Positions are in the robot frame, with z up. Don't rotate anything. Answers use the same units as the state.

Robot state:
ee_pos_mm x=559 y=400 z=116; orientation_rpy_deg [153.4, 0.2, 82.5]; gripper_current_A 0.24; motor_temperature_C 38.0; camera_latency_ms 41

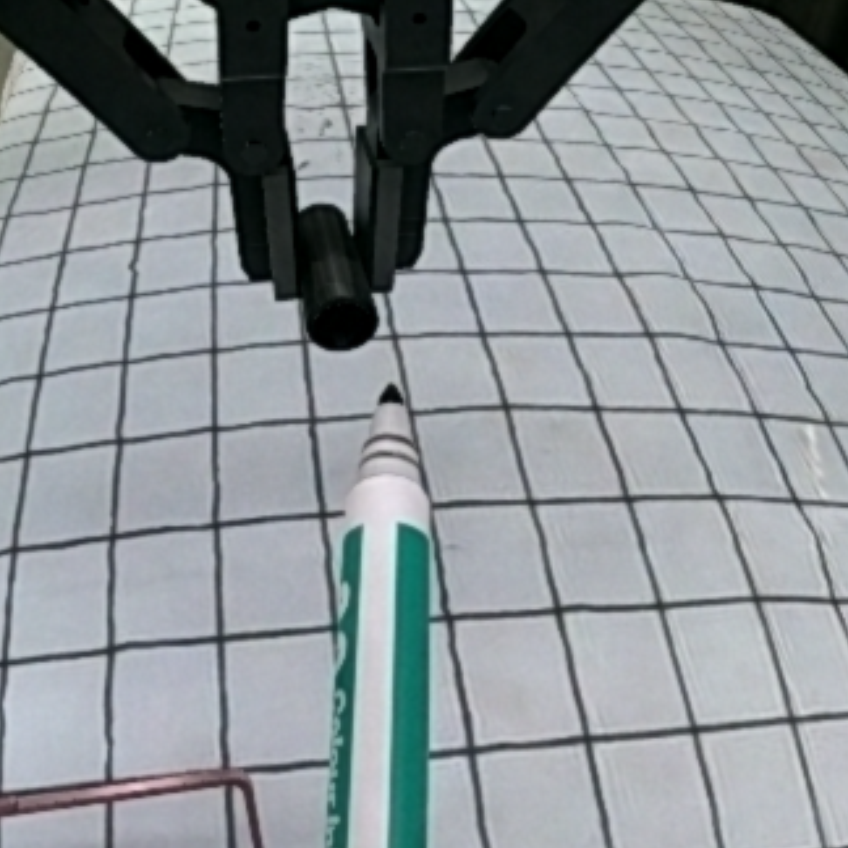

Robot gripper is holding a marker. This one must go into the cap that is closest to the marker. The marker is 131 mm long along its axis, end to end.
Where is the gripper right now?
x=559 y=400 z=116
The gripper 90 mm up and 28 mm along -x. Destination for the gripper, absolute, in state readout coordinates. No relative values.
x=531 y=400 z=206
